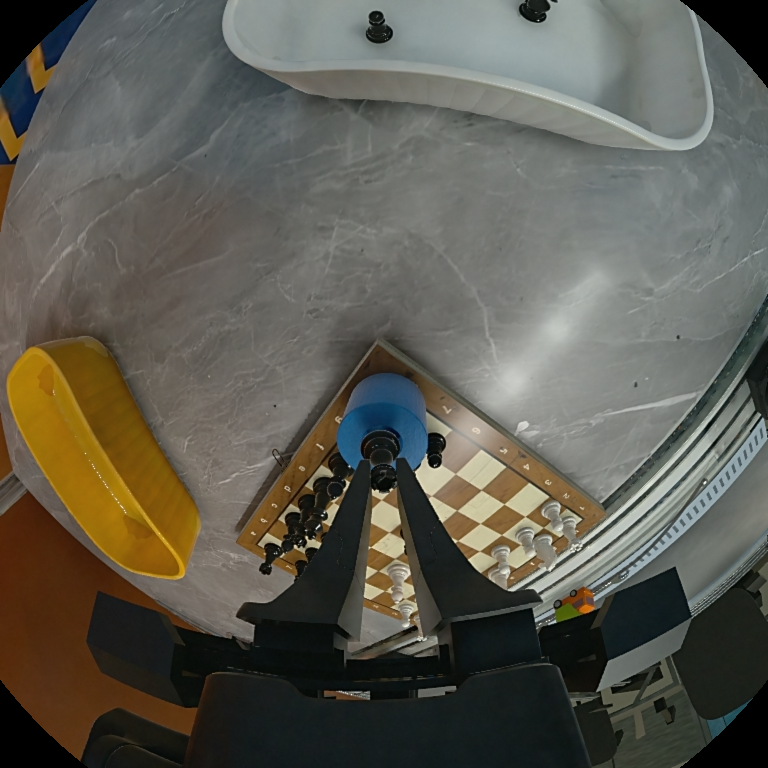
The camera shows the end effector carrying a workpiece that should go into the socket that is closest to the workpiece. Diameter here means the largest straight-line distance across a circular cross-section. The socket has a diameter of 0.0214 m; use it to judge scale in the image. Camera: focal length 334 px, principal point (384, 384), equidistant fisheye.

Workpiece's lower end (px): (380, 446)
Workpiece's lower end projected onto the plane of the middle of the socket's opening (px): (382, 432)
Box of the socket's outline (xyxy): [360, 425, 403, 460]
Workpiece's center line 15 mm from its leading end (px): (382, 464)
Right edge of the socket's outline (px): (402, 446)
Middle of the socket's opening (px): (381, 443)
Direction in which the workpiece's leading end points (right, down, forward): [-0.06, -0.35, 0.93]

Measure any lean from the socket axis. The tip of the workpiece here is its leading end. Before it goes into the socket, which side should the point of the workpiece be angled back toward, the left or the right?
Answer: It should be angled back toward the right.

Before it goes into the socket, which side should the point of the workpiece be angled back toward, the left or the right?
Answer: It should be angled back toward the right.
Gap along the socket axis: 12 mm
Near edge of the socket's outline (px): (384, 425)

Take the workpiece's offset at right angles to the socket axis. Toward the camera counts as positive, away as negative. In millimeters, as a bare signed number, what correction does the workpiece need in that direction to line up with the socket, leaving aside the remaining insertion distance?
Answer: -7
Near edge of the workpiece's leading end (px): (382, 429)

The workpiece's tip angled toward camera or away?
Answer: away
